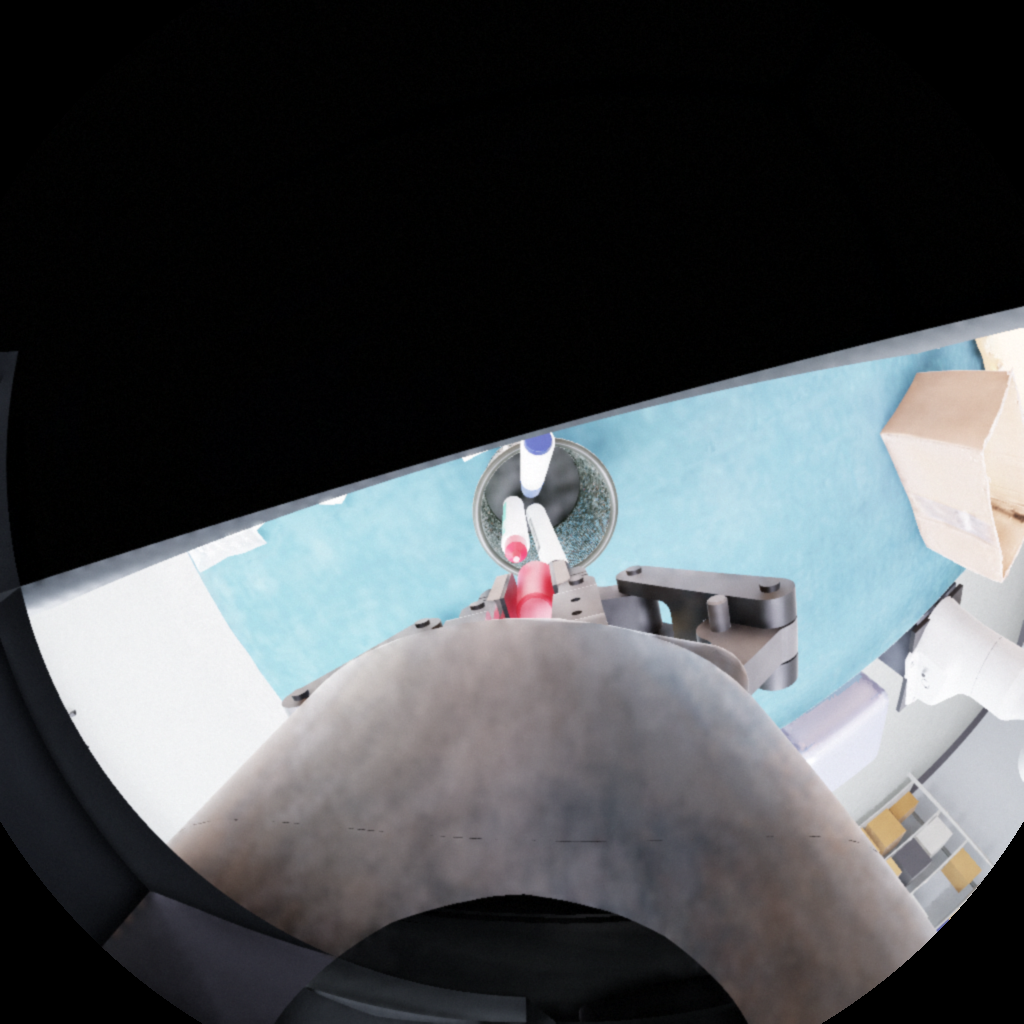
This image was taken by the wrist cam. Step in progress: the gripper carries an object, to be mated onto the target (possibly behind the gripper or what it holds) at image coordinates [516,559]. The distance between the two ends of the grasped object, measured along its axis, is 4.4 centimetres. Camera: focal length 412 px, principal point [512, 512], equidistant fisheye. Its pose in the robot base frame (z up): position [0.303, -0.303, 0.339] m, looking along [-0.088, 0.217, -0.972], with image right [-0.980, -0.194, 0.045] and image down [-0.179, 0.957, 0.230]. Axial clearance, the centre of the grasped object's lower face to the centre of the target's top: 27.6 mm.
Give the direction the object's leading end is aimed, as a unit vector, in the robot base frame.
[-0.13, 0.09, -0.99]
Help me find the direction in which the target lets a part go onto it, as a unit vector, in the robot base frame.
[0.00, 0.00, -1.00]
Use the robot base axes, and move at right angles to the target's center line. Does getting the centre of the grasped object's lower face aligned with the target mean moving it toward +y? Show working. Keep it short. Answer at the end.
Move to the right ≈ -7.5 mm, along [-0.92, -0.39, 0.00]
Move further from the camera ≈ -1.5 mm, along [-0.39, 0.92, 0.00]
y: -7.5 × -0.39 + -1.5 × 0.92 = 1.5 mm
Answer: yes
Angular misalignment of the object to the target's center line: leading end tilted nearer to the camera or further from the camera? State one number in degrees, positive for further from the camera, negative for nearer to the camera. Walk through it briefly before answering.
Leading end at [536, 579]
30 mm back along its center line: [536, 600]
If it were straight, that would be at [544, 608]
The difference has a component of 8.9 px nearer to the camera
At about 2.25 px/mm, that's 8.9 / 2.25 = 4.0 mm
Its rear end leans asin(4.0 / 30) = 8° that way, so its leading end points further from the camera
Answer: 8
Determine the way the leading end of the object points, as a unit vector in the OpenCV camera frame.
[0.06, -0.12, 0.99]
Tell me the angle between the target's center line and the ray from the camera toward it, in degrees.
20°
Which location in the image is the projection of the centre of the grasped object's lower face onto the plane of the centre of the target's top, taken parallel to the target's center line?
[531, 558]
